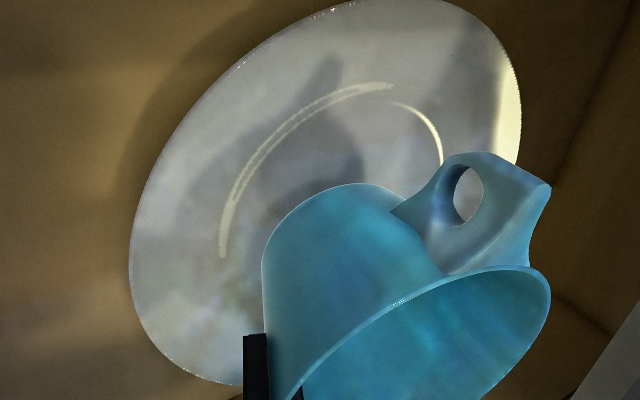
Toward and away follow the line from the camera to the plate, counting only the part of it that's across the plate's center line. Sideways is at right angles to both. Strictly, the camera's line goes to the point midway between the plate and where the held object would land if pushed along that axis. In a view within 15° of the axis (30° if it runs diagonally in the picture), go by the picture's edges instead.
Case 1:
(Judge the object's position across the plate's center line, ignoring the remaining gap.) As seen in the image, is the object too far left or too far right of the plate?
Too far left

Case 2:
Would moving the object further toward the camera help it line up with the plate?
No

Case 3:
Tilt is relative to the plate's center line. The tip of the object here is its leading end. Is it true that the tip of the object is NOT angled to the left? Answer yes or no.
yes
